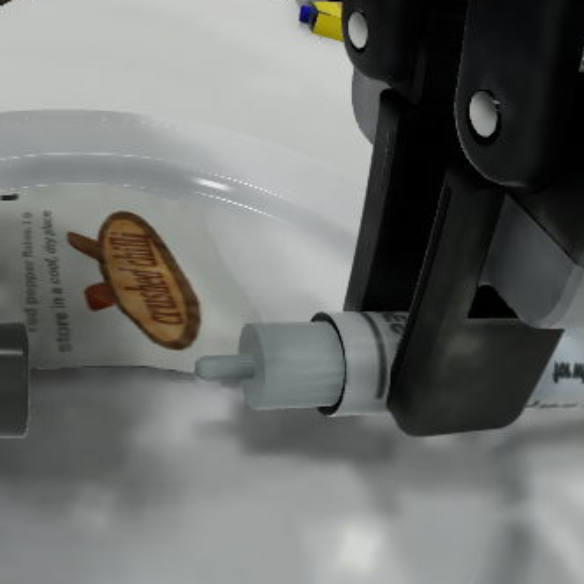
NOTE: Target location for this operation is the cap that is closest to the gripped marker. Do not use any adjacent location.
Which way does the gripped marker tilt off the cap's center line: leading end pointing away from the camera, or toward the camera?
away
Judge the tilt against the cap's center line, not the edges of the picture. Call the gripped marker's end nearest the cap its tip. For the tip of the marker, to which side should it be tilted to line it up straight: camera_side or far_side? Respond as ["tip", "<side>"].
["tip", "camera_side"]
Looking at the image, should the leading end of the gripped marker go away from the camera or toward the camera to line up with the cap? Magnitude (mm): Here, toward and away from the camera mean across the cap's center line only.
Hard to tell from this view: probably between 4.0 mm toward and 17.0 mm away. A closer look or another angle would help.
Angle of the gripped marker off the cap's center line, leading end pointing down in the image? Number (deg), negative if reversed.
6
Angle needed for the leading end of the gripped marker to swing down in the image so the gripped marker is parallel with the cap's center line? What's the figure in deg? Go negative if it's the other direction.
-6
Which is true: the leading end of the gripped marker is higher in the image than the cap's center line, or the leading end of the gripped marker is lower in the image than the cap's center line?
higher
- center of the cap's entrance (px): (26, 380)
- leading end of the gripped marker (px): (194, 369)
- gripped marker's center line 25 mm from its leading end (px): (364, 363)
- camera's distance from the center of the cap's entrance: 8.7 cm
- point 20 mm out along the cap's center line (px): (176, 383)
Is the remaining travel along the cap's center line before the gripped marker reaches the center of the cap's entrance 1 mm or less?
no
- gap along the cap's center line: 21.5 mm
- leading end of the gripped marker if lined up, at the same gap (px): (187, 384)
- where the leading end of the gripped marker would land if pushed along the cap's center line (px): (27, 364)
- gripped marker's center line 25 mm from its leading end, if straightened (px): (359, 380)
